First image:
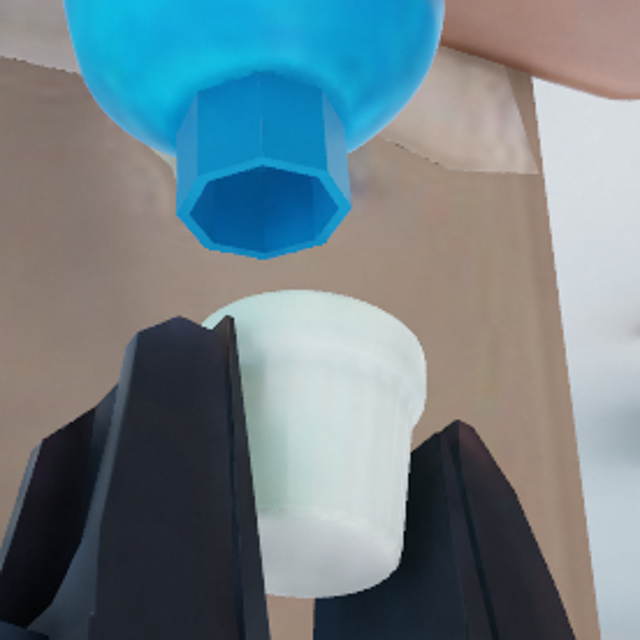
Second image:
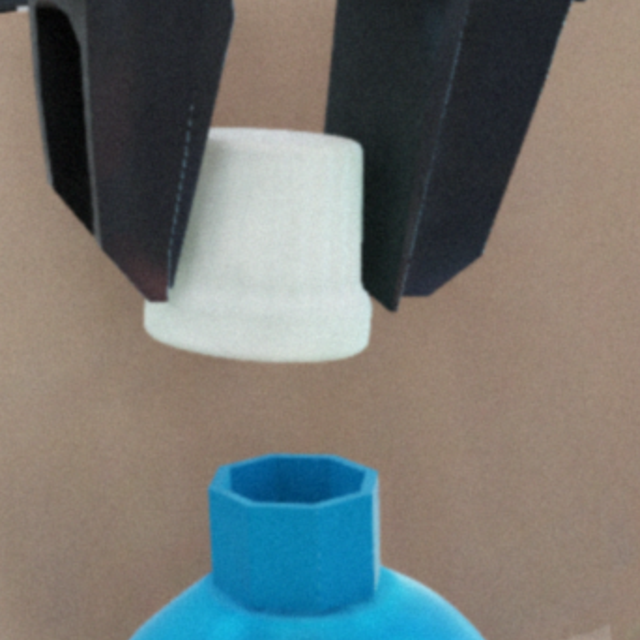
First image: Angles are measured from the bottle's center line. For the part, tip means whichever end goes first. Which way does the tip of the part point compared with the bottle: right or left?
Right
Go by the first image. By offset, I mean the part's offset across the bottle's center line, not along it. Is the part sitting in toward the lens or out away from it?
out
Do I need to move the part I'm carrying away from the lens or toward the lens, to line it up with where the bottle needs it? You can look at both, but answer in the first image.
I need to move it toward the lens.
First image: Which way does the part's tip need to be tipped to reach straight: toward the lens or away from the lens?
Toward the lens, by 4.5°.
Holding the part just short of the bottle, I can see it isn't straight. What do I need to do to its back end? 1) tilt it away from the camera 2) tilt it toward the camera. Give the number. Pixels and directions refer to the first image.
1
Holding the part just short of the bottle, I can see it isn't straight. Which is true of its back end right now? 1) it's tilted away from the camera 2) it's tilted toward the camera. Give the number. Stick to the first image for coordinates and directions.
2
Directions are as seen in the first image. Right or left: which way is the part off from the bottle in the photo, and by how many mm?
Right, 4.0 mm
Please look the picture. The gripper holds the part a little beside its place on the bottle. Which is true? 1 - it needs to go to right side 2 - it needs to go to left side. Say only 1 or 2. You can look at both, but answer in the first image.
2
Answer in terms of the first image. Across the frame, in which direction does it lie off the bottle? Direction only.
right
